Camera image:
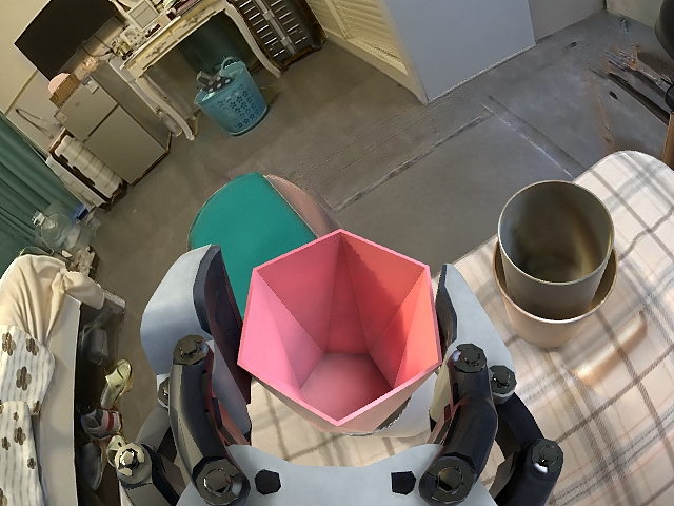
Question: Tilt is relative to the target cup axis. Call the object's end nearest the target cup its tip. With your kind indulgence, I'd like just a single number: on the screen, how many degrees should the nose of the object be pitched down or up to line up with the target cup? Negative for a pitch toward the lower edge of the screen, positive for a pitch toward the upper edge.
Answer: +14.7°
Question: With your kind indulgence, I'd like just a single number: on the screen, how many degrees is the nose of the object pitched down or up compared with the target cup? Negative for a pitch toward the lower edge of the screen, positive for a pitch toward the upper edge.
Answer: -14.7°
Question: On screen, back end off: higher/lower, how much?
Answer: Higher, 14.7°
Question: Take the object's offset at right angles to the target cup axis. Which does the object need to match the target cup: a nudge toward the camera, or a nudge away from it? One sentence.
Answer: It needs a nudge away from the camera.
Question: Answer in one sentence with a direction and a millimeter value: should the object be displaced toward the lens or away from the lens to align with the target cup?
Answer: It should be displaced 4.7 mm away from the lens.
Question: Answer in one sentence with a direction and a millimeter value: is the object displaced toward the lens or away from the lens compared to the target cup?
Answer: It is displaced 4.7 mm toward the lens.
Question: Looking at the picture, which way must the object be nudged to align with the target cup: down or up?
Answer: Up
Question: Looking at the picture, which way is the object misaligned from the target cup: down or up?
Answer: Down
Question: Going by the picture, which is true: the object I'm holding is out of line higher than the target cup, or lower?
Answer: lower
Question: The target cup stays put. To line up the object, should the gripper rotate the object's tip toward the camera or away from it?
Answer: Rotate the tip 19.1° toward the camera.
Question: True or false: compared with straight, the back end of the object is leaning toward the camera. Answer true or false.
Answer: true
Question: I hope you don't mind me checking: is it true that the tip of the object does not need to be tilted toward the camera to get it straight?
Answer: No
